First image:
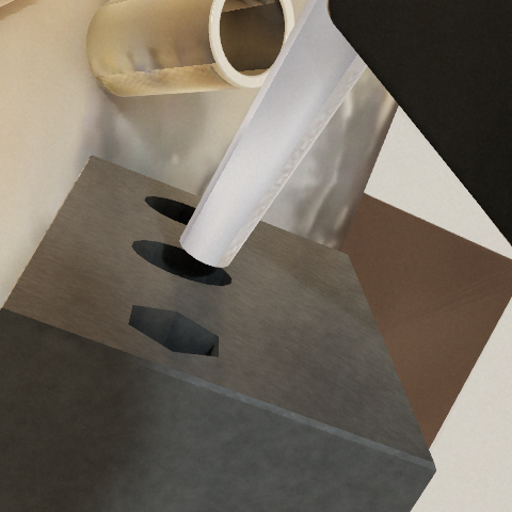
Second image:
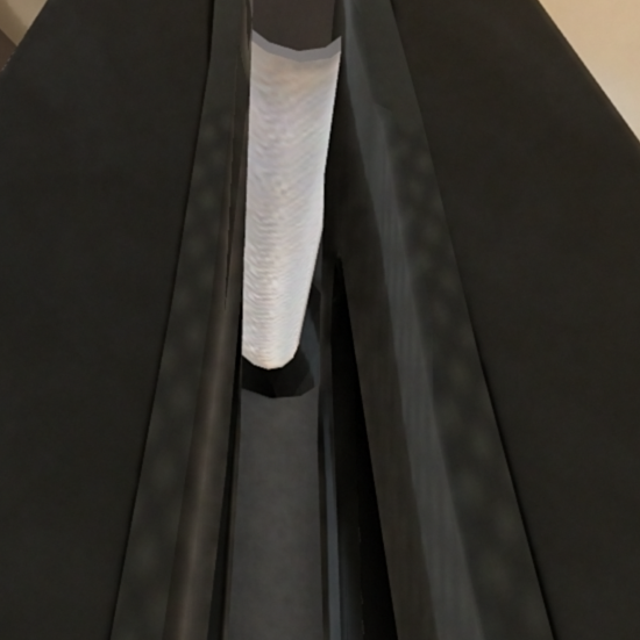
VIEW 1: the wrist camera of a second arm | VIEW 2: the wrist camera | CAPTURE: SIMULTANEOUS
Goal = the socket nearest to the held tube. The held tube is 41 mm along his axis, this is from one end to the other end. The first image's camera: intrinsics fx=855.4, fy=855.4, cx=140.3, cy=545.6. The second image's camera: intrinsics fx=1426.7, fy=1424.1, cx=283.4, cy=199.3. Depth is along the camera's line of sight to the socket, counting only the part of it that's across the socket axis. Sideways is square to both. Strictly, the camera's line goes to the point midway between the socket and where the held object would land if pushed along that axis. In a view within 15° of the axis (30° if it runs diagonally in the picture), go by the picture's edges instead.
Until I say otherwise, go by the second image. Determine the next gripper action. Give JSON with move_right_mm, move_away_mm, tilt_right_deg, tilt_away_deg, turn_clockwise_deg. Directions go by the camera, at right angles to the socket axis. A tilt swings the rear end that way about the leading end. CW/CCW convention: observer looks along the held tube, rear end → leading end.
{"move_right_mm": -0.4, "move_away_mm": 2.1, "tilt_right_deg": 8, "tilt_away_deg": 18, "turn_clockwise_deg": 0}
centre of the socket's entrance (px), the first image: [182, 262]
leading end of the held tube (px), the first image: [204, 252]
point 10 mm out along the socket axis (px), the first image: [214, 177]
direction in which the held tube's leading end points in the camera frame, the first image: [-0.41, 0.50, 0.76]
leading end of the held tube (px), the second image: [262, 324]
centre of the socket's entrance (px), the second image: [259, 317]
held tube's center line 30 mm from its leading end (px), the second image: [277, 104]
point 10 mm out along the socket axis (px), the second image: [304, 234]
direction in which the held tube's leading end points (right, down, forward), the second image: [-0.04, 0.42, 0.91]
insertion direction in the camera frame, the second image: [-0.30, 0.58, 0.76]
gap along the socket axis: 2 mm
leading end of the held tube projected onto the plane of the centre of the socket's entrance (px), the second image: [252, 342]
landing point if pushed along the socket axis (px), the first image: [196, 270]
